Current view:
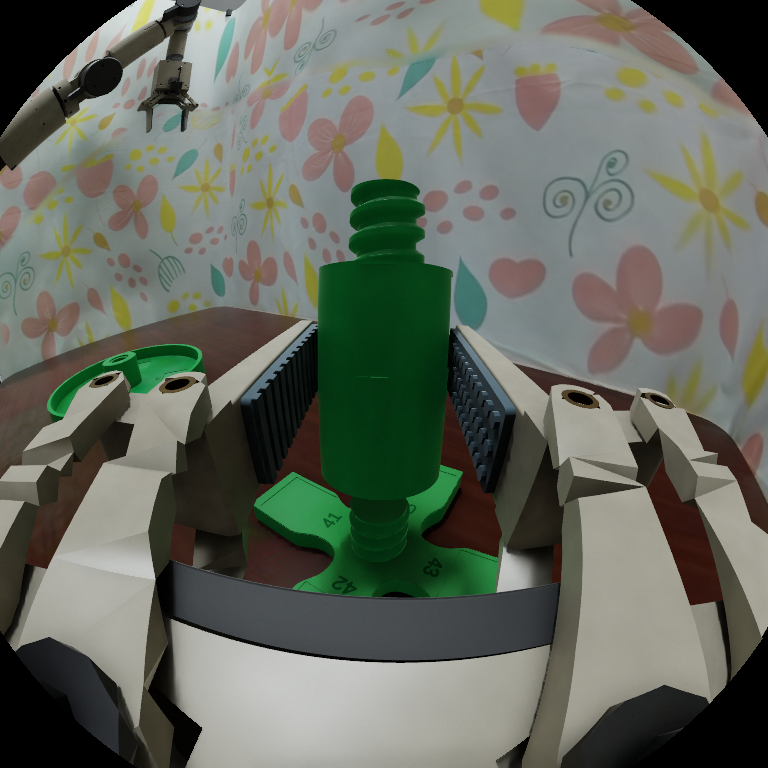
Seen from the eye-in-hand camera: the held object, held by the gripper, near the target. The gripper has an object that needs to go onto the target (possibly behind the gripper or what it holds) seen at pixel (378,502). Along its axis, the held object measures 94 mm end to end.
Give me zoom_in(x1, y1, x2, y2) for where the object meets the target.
zoom_in(200, 230, 560, 590)
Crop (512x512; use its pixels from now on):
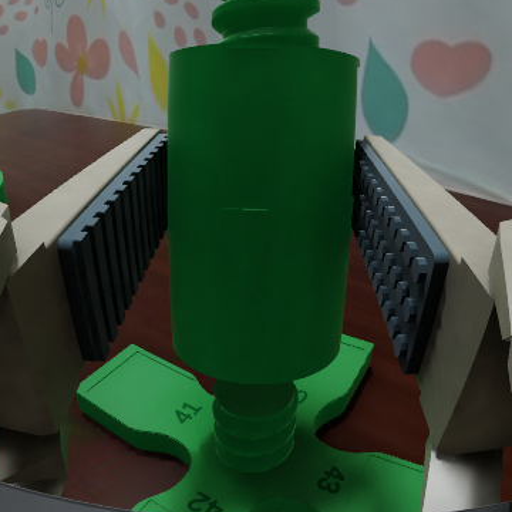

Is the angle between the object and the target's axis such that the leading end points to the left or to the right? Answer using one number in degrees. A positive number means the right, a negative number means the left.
-0.8

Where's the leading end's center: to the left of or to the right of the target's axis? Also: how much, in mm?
Right, 0.6 mm

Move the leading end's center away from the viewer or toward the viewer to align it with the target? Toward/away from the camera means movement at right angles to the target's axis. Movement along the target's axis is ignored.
Toward

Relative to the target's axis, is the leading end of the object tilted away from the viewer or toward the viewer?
Toward

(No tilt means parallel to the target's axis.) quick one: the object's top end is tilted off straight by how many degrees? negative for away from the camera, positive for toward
-11.5°
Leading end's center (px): (256,337)
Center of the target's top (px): (253,387)
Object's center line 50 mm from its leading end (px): (262,133)
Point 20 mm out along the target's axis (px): (254,330)
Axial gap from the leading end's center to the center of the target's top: 15.5 mm
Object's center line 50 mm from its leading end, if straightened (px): (259,140)
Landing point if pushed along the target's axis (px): (255,381)
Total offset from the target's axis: 2.6 mm
